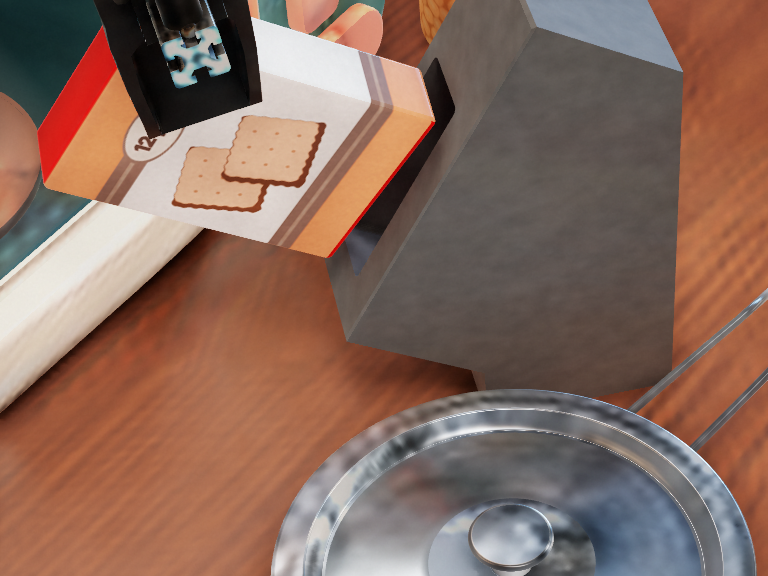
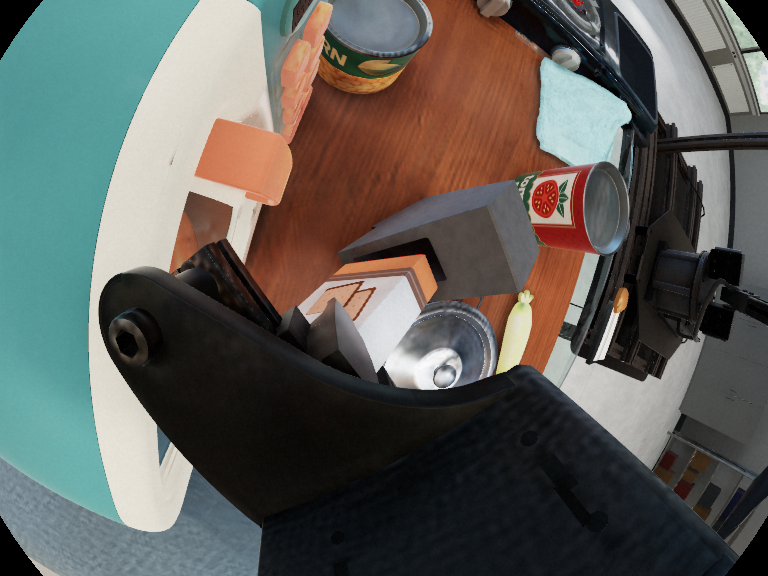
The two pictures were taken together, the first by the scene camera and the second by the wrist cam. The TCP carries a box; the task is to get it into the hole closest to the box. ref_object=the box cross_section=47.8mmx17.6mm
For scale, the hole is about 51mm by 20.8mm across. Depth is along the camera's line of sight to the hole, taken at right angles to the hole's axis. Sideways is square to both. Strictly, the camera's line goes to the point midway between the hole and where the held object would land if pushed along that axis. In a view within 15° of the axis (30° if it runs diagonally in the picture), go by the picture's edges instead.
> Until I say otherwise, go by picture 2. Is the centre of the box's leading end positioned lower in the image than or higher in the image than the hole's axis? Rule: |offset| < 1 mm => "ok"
ok
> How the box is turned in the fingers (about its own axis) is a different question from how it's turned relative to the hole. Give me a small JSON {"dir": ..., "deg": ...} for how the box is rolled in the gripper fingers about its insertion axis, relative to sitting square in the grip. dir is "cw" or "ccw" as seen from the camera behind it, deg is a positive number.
{"dir": "cw", "deg": 9}
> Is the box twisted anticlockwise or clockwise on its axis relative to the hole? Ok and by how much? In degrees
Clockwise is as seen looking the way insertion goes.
clockwise, 7°
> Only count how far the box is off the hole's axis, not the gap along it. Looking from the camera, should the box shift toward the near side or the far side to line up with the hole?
Near side
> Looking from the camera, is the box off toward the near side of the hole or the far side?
Far side
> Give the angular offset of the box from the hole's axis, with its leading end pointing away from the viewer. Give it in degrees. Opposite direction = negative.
1
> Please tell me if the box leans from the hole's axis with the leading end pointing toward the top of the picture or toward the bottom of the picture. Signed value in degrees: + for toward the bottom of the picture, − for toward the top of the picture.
-5
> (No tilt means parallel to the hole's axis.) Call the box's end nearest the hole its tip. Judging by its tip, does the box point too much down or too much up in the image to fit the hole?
up
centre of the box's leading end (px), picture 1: (376, 166)
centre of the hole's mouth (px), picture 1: (395, 168)
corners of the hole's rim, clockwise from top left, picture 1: (436, 54), (456, 110), (356, 278), (339, 221)
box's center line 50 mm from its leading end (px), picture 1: (181, 112)
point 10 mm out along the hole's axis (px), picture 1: (356, 157)
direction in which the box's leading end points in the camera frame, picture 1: [0.84, 0.21, 0.50]
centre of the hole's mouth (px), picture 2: (395, 268)
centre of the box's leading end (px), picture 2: (389, 274)
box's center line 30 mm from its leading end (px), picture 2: (351, 314)
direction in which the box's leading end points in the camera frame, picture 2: [0.52, -0.57, 0.64]
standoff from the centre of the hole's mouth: 4.8 mm
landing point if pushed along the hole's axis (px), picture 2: (394, 269)
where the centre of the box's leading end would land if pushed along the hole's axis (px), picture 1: (395, 171)
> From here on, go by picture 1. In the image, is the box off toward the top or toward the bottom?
Bottom
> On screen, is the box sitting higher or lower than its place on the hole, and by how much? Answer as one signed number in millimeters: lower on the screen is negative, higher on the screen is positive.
-0.7 mm
